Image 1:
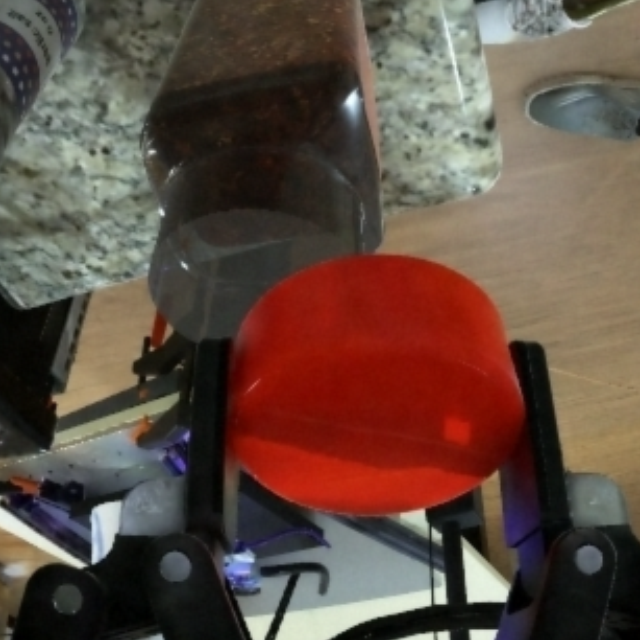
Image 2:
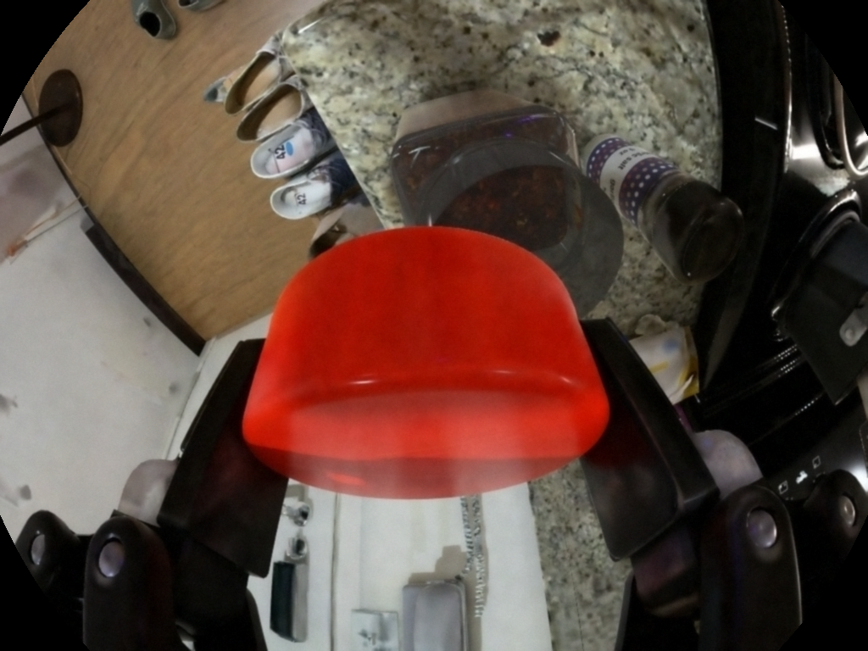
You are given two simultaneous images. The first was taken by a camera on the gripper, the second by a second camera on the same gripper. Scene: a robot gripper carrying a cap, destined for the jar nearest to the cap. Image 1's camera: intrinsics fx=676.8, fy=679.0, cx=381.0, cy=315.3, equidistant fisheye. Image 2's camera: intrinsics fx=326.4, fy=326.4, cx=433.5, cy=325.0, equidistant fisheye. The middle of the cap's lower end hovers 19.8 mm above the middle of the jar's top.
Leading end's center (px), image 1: [371, 356]
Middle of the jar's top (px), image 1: [256, 294]
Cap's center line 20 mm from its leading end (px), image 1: [376, 435]
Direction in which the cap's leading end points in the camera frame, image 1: [-0.06, -0.69, 0.72]
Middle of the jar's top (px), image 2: [529, 270]
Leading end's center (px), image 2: [424, 353]
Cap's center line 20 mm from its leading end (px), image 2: [429, 458]
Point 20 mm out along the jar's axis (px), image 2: [557, 332]
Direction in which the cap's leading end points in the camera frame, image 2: [-0.05, -0.76, 0.65]
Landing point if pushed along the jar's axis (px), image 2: [421, 288]
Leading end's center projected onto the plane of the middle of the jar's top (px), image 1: [367, 286]

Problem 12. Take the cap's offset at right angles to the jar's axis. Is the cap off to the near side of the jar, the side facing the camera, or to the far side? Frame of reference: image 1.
near

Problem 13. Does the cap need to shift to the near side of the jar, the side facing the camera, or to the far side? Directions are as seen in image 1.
far

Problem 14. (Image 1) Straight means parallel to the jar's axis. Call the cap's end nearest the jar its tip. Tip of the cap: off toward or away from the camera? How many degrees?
Away, 6°

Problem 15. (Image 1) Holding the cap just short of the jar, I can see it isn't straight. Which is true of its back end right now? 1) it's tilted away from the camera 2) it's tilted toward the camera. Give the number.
2

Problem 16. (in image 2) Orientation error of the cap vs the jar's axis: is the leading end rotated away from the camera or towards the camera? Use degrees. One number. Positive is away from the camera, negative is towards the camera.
-5

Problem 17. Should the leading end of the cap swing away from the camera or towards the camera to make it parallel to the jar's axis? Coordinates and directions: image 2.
Away
